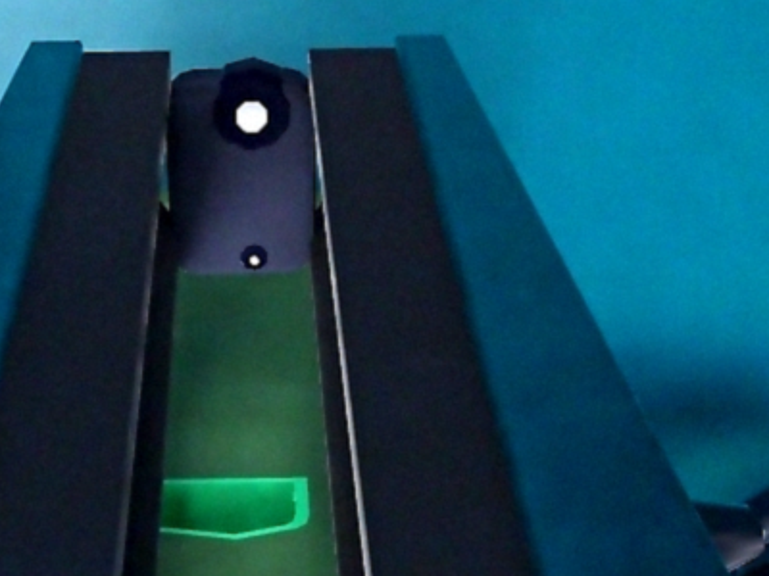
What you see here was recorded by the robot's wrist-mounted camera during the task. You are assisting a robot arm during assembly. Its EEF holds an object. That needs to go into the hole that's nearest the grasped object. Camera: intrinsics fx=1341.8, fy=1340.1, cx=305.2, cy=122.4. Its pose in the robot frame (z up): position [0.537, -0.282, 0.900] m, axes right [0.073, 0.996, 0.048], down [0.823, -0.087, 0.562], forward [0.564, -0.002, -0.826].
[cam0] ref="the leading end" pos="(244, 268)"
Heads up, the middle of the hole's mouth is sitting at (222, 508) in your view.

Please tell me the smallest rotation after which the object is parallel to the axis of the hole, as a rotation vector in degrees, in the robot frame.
[1, 13, -1]

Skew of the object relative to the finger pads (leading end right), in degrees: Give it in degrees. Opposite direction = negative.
-0.3

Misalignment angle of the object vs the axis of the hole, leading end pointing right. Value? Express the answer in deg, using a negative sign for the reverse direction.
+1.1

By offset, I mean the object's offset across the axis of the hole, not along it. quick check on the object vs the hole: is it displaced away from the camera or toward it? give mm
away from the camera, 2.0 mm

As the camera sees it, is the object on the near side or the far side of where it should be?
the far side

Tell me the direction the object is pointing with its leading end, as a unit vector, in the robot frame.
[0.97, -0.08, 0.23]

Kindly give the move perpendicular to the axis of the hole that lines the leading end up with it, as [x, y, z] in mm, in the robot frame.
[-0.2, -2.0, 2.0]

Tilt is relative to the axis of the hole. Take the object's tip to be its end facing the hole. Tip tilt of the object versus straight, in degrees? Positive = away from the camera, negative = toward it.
-13.4°

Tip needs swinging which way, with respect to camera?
Away from the camera.

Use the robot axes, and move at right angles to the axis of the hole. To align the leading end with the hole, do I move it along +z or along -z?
+z

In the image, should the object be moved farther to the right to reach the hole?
No

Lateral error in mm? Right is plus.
2.0 mm
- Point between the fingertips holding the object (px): (241, 163)
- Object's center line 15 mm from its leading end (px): (241, 114)
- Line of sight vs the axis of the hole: 39.8°
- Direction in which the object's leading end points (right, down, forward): [0.00, 0.93, 0.36]
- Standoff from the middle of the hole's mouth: 30.4 mm
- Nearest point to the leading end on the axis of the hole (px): (221, 282)
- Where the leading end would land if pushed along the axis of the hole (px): (242, 492)
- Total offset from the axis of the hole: 2.8 mm
